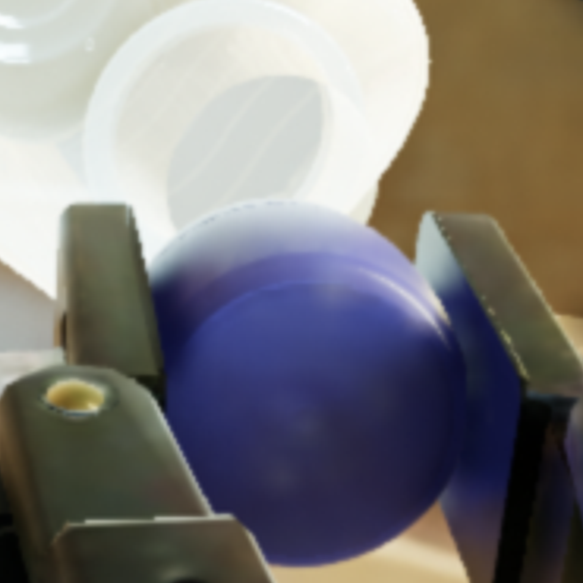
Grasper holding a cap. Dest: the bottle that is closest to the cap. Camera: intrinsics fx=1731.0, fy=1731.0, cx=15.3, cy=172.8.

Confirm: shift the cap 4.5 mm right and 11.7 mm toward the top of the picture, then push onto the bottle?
Not yet. Swing the cap's rear end 9° right and 3° toward the bottom of the picture, pivoting on its leading end. Then make that move, and guide it straight on.
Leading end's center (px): [269, 340]
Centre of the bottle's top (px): [274, 182]
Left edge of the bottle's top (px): [165, 187]
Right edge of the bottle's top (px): [380, 178]
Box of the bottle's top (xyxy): [167, 76, 380, 285]
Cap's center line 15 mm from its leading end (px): [294, 393]
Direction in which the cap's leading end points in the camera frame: [0.00, -0.22, 0.98]
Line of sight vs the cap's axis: 20°
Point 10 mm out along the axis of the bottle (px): [303, 209]
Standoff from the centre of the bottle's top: 14.8 mm
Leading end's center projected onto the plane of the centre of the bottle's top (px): [228, 291]
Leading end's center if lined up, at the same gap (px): [319, 223]
